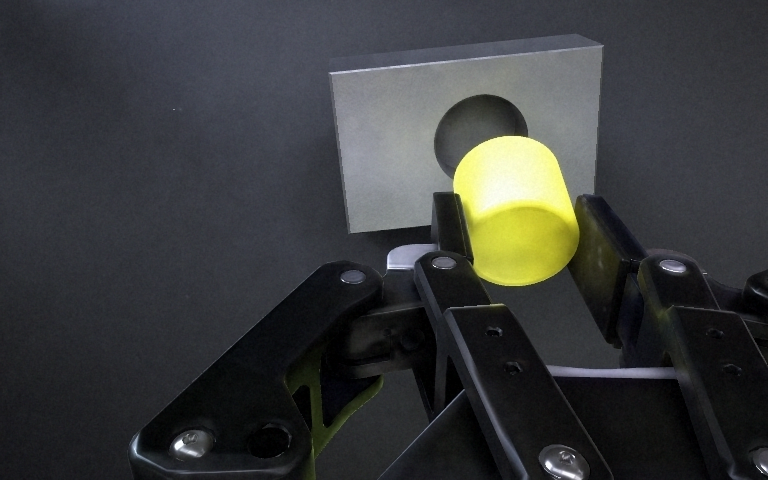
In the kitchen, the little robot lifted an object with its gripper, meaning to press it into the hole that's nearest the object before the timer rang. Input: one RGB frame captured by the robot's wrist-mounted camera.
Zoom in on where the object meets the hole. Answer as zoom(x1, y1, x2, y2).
zoom(350, 50, 610, 310)
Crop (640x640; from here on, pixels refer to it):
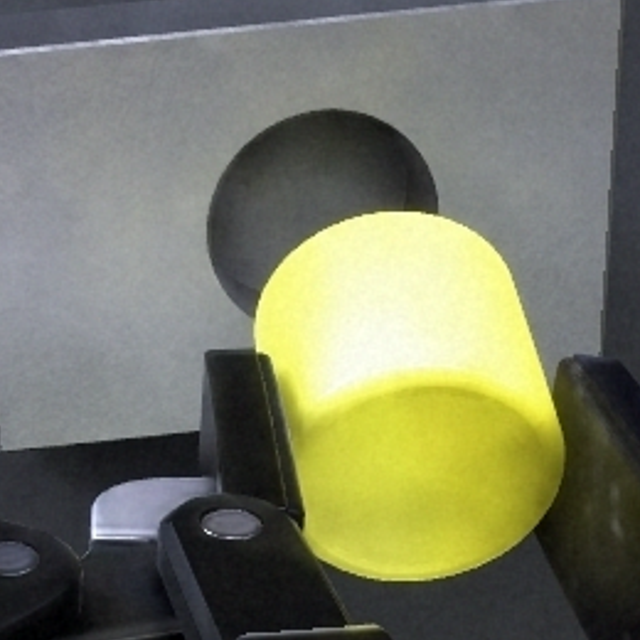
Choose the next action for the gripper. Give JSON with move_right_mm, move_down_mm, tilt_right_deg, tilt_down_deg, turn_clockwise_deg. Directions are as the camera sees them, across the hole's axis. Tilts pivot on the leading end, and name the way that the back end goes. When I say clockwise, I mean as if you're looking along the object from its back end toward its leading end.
{"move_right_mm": -0.6, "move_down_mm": -1.6, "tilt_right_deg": 5, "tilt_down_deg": -15, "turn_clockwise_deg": 0}
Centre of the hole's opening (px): [322, 226]
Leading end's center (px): [384, 323]
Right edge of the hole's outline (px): [438, 224]
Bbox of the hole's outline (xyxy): [206, 110, 438, 335]
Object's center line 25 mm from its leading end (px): [413, 458]
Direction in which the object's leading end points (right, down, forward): [0.02, -0.64, 0.76]
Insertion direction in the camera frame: [-0.06, -0.43, 0.90]
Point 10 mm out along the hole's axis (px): [337, 248]
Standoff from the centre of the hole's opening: 34.3 mm
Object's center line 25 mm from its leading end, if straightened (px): [440, 406]
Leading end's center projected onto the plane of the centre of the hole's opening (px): [326, 237]
